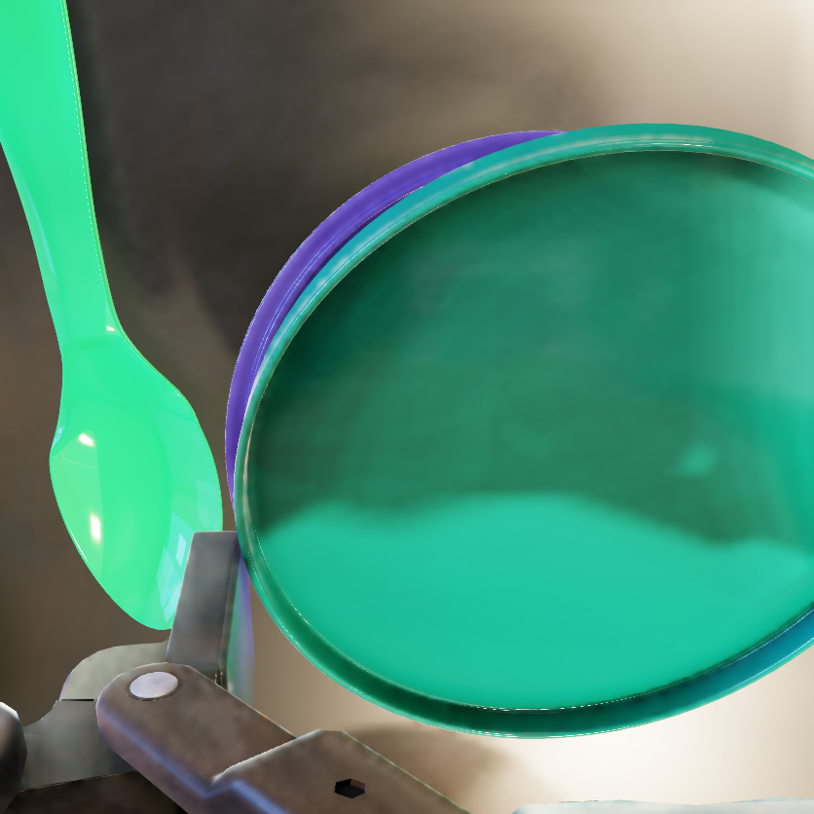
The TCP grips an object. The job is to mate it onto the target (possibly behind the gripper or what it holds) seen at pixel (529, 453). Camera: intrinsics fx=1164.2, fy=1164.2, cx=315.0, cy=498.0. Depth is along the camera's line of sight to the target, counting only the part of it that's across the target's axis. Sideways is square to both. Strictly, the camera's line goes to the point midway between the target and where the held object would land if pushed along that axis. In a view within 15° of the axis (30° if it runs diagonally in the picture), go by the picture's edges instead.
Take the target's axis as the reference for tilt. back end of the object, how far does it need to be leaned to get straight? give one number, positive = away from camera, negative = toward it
-16°
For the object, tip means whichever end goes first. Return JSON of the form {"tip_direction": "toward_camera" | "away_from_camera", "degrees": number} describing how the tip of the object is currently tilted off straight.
{"tip_direction": "toward_camera", "degrees": 16}
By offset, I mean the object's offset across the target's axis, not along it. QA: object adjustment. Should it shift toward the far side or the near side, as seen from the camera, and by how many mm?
Far side, 1.0 mm
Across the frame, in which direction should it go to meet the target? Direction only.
left
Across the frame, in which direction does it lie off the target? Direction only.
right
